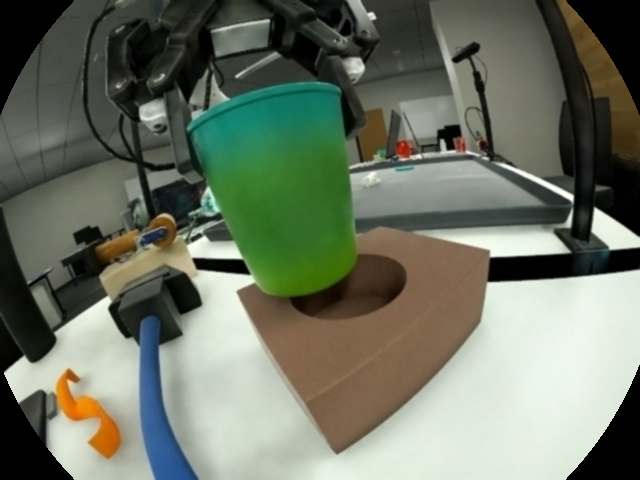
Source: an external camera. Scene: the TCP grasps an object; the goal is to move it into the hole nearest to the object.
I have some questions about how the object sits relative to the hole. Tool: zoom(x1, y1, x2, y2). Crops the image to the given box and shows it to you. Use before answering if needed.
zoom(150, 10, 530, 390)
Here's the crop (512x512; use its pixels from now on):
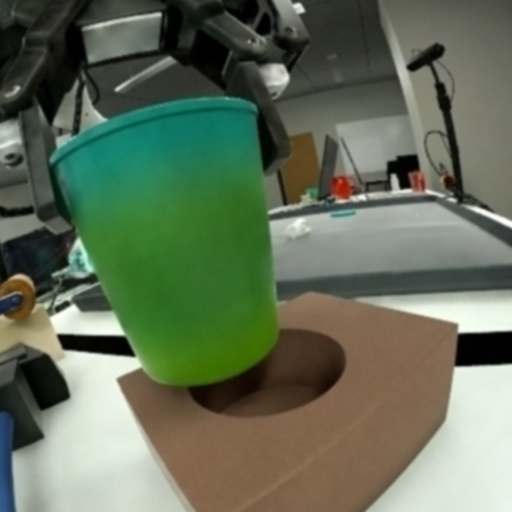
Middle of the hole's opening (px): (265, 364)
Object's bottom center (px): (210, 345)
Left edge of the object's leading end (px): (144, 361)
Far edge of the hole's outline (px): (252, 333)
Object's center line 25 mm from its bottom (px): (192, 282)
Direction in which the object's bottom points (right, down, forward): [0.22, 0.89, 0.39]
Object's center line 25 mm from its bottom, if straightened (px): (192, 281)
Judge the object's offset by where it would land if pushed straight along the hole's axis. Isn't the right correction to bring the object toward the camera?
Yes
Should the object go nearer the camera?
Yes
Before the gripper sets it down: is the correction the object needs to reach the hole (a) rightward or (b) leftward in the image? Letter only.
a
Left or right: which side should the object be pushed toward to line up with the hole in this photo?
right
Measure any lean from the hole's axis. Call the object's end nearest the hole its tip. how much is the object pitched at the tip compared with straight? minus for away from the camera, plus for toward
-4°
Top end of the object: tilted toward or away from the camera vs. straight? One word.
toward
